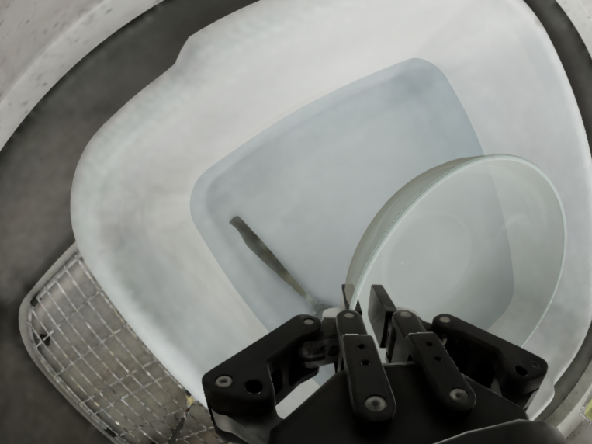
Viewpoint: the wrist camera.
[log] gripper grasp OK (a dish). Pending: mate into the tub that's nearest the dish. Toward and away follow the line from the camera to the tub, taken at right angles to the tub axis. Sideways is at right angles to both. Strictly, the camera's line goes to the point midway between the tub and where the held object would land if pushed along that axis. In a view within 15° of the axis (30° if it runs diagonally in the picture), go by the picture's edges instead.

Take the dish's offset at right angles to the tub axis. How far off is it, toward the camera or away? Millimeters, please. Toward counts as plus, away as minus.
-1.7 mm
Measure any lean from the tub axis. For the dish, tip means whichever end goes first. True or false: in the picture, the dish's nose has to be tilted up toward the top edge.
False
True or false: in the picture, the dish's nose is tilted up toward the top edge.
True
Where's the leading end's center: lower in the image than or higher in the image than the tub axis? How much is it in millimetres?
higher, 12.5 mm
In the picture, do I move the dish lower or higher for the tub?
Move it lower in the picture.
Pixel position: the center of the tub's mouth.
(409, 265)
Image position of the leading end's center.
(432, 262)
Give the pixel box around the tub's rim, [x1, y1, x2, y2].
[161, 43, 526, 430]
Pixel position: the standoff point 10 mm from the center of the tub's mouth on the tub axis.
(414, 269)
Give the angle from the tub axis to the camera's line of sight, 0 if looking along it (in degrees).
35 degrees
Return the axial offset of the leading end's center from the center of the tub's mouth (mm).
25.1 mm
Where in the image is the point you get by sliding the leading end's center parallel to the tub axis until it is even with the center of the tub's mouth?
(417, 254)
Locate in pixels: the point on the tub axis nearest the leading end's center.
(423, 275)
